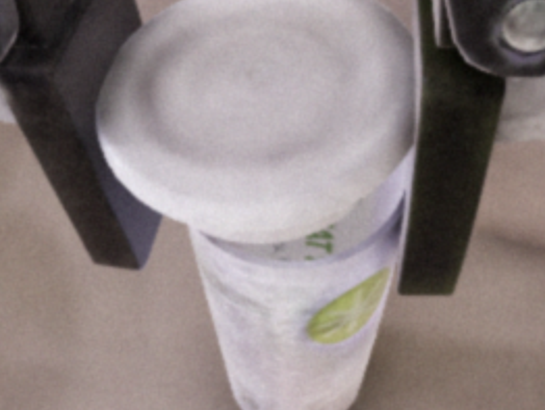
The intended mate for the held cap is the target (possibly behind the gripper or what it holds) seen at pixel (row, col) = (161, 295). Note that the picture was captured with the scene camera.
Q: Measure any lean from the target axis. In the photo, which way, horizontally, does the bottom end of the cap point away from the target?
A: Right

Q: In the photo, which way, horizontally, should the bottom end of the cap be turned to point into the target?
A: Left

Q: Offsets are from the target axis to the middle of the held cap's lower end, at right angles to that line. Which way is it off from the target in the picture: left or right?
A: Left

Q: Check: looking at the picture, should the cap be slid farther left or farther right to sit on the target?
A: Farther right

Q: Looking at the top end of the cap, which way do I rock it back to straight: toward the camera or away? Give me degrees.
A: Toward the camera, 3°

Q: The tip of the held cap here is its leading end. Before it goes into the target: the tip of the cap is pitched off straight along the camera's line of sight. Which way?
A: Toward the lens

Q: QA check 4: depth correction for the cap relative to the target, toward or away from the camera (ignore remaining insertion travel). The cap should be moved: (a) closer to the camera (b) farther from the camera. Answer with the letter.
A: b
